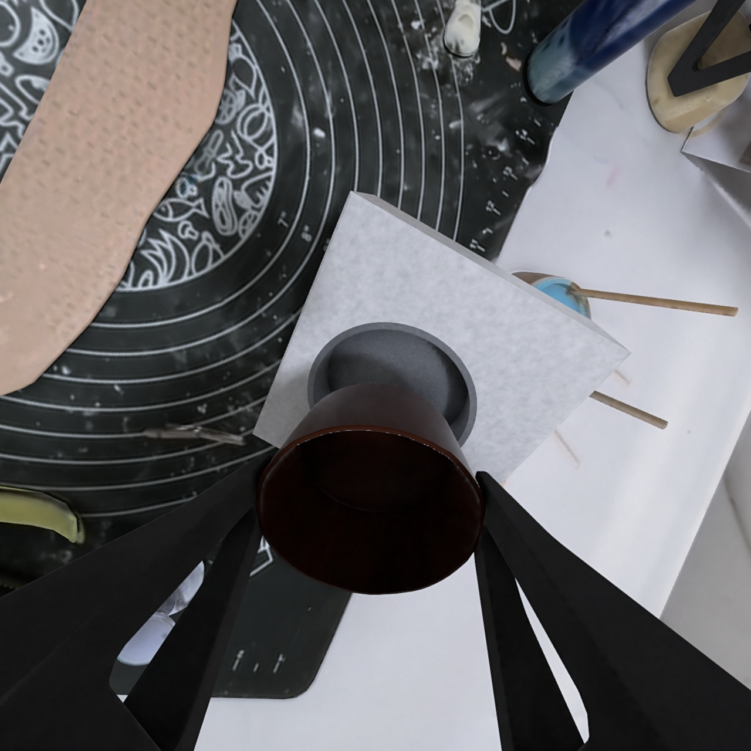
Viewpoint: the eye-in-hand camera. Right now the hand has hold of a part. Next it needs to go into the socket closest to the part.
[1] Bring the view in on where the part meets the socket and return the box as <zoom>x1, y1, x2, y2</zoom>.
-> <zoom>200, 210, 560, 570</zoom>
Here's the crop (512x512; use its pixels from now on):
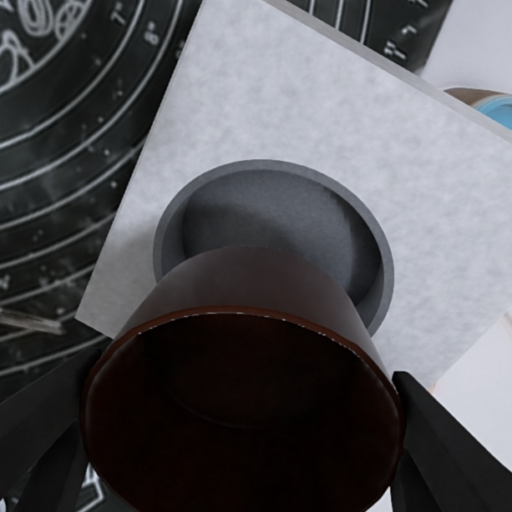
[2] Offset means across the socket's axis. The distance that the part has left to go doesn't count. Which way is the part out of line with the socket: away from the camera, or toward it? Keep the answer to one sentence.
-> It is out of line away from the camera.
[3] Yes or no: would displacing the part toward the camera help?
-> Yes
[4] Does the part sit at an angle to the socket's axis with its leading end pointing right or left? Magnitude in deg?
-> 8 degrees left
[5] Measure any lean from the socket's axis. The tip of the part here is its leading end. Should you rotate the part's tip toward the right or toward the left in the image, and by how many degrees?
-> Toward the right, 8°
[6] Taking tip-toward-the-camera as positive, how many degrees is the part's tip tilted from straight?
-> -2 degrees
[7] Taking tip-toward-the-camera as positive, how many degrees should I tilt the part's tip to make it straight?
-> 2 degrees
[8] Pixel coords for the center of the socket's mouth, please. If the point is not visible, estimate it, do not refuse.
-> (267, 277)
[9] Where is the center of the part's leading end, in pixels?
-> (250, 341)
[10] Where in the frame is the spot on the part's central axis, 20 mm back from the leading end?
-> (243, 399)
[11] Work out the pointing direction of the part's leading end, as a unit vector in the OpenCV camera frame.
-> [0.07, -0.43, 0.90]
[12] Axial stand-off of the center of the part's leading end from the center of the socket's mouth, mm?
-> 16 mm
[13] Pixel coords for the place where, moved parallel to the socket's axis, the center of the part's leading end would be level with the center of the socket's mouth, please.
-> (261, 306)
